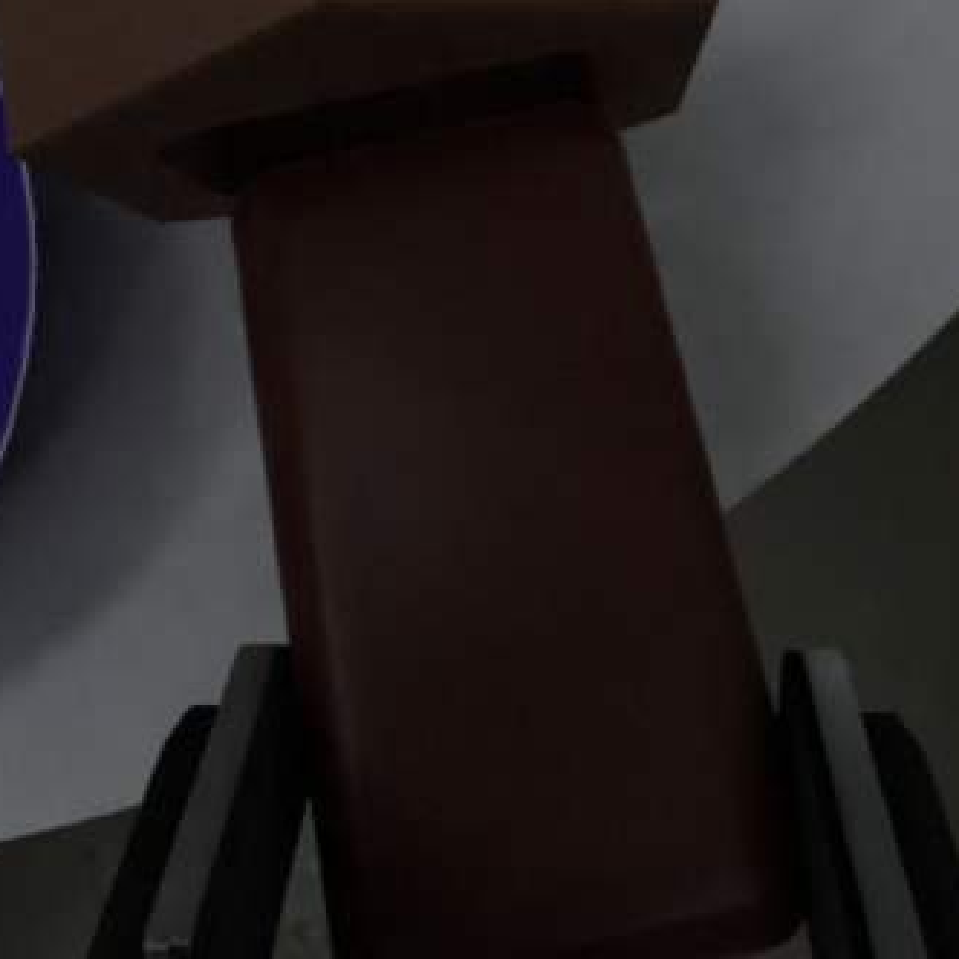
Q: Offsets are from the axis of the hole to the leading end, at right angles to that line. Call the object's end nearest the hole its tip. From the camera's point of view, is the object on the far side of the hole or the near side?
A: The far side
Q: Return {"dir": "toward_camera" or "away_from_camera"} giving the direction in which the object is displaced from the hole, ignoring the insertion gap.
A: {"dir": "away_from_camera"}
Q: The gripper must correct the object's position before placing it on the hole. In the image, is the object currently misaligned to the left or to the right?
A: To the right
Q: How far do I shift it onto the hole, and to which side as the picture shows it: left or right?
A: 4 mm to the left
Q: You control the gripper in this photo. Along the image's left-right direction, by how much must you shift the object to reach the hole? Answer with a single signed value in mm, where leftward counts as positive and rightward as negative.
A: +4 mm
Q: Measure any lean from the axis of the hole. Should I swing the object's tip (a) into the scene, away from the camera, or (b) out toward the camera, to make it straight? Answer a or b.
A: b
